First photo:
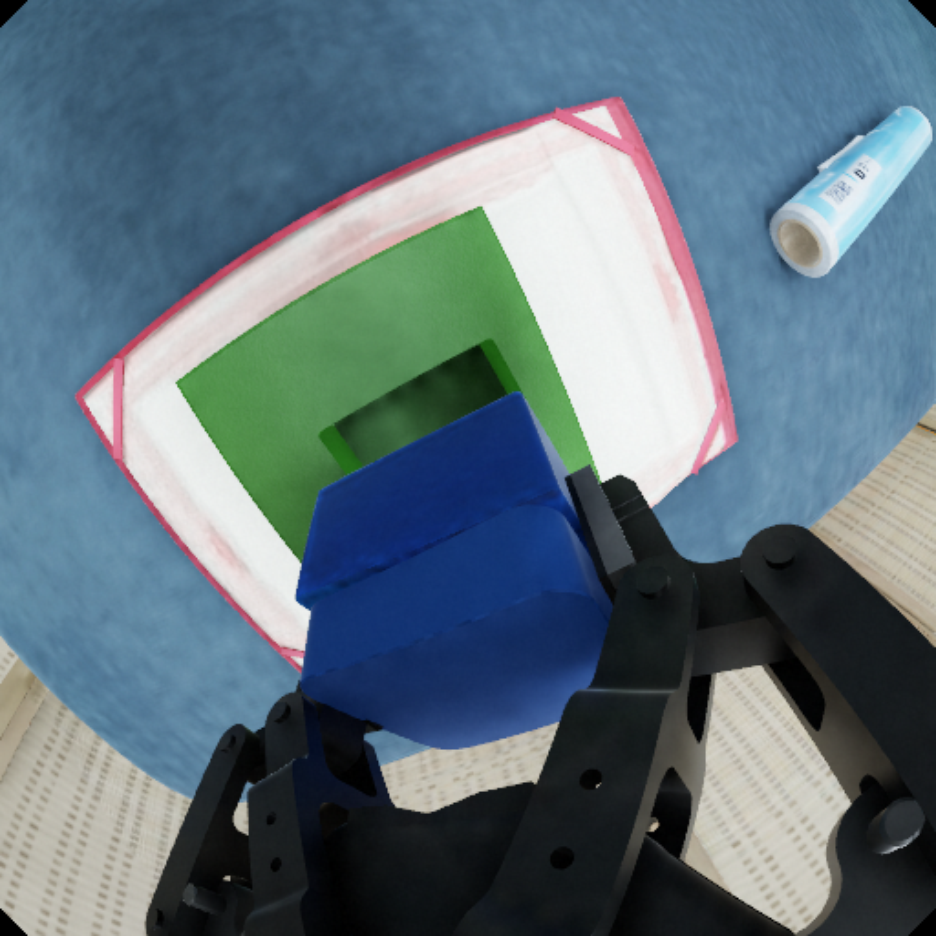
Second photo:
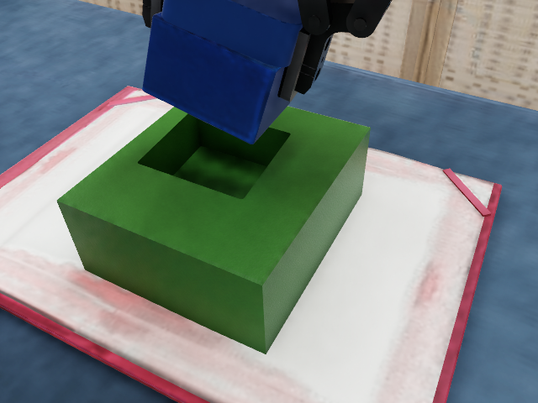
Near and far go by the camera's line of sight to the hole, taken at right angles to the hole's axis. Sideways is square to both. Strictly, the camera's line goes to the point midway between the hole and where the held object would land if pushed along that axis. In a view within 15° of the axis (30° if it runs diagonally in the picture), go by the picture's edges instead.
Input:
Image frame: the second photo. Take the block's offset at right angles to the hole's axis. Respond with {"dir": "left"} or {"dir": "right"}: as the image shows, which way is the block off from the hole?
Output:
{"dir": "right"}
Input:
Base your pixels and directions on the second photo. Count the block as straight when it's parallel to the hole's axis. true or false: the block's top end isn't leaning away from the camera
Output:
false
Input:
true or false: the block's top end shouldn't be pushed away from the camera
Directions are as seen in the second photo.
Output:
true
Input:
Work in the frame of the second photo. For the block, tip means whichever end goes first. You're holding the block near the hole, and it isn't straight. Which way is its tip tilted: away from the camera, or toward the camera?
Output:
toward
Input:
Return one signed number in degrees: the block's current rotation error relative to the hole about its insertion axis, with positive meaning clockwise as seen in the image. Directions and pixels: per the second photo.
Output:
-3.5
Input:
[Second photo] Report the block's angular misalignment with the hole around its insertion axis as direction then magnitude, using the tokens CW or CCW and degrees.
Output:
CCW 3.5
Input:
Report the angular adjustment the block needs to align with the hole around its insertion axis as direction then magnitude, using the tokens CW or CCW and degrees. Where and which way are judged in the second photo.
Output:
CW 3.5
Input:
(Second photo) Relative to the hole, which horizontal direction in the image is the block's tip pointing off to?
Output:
Left
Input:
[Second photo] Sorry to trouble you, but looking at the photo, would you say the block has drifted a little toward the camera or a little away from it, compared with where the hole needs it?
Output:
away
